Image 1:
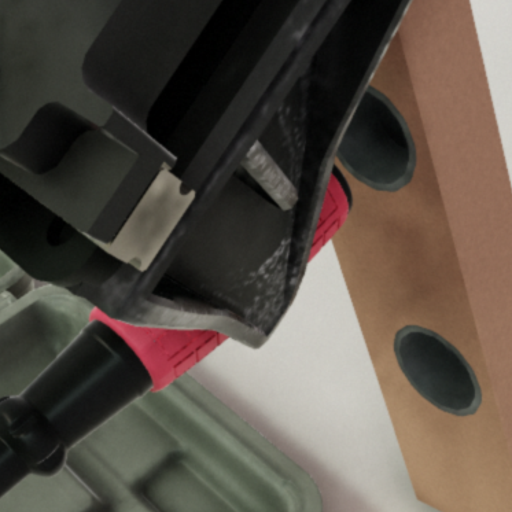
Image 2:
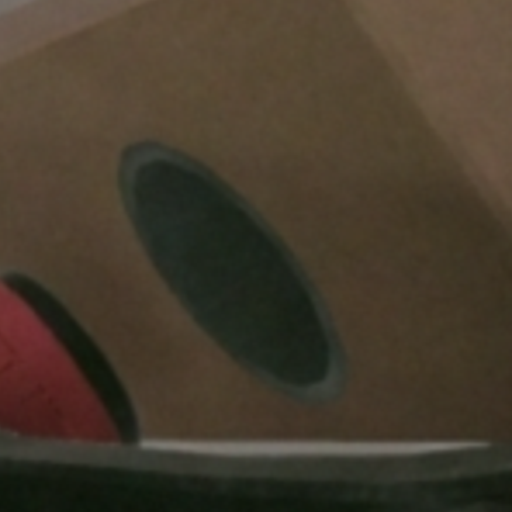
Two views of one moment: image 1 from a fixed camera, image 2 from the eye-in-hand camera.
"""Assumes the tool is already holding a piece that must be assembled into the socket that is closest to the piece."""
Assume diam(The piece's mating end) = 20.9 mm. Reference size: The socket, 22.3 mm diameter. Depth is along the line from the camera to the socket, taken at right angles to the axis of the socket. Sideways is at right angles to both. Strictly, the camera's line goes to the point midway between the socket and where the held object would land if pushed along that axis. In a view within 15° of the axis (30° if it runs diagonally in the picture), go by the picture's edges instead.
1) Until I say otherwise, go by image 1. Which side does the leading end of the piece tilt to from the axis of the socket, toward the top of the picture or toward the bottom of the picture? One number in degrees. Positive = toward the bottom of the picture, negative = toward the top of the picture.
-6
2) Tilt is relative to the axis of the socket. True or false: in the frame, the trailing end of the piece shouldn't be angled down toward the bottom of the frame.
True
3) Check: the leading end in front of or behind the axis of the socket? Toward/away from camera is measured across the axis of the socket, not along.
behind
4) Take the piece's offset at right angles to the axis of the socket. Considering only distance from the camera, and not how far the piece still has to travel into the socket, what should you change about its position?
Move it closer to the camera
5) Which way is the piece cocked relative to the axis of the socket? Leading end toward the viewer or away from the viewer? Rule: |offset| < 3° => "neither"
toward
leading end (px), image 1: [324, 177]
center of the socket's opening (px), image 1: [367, 137]
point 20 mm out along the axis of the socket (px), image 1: [300, 182]
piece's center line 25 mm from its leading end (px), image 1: [240, 250]
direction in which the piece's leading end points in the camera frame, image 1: [0.69, -0.60, 0.41]
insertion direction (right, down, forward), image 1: [0.72, -0.50, 0.48]
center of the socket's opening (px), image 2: [228, 273]
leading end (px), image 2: [87, 346]
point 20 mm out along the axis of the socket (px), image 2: [44, 422]
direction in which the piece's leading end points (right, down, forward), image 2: [0.81, -0.55, 0.20]
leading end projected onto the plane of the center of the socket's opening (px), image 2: [198, 257]
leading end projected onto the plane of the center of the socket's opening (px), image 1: [364, 149]
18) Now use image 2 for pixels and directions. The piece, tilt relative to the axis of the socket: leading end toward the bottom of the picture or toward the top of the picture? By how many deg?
2° down
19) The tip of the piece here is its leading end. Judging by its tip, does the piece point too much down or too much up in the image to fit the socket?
down
